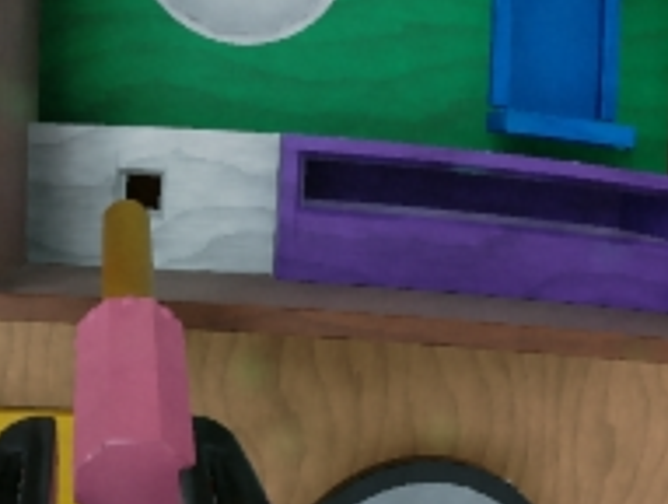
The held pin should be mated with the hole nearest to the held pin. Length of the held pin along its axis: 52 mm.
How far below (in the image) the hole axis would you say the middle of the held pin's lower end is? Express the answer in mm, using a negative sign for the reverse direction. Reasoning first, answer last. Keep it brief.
Leading end at (125, 209), hole at (140, 195)
Gap along the axis ≈ 42.9 mm
Pushed straight in, it lands at (140, 194)
Its miss has a component of 0.1 px toward the top of the picture
Scale that way ≈ 5.67 px/mm
Offset = 0.1 / 5.67 = 0.0 mm
Final answer: 0.0
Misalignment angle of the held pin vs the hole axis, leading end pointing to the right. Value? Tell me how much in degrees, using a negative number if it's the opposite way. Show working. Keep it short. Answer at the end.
Leading end at (125, 209)
50 mm back along its center line: (133, 472)
If it were straight, that would be at (88, 247)
The difference has a component of 42.7 px to the right
At about 11.59 px/mm, that's 42.7 / 11.59 = 3.7 mm
Its rear end leans asin(3.7 / 50) = 4° that way, so its leading end points to the left
Final answer: -4
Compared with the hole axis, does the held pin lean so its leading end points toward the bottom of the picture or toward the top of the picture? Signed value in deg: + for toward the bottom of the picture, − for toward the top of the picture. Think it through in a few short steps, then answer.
Leading end at (125, 209)
50 mm back along its center line: (133, 472)
If it were straight, that would be at (88, 247)
The difference has a component of 236.8 px toward the bottom of the picture
At about 11.34 px/mm, that's 236.8 / 11.34 = 20.9 mm
Its rear end leans asin(20.9 / 50) = 25° that way, so its leading end points toward the top of the picture
Final answer: -25
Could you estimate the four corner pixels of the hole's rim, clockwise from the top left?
(117, 170), (164, 172), (162, 219), (115, 217)
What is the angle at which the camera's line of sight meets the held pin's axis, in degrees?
28°
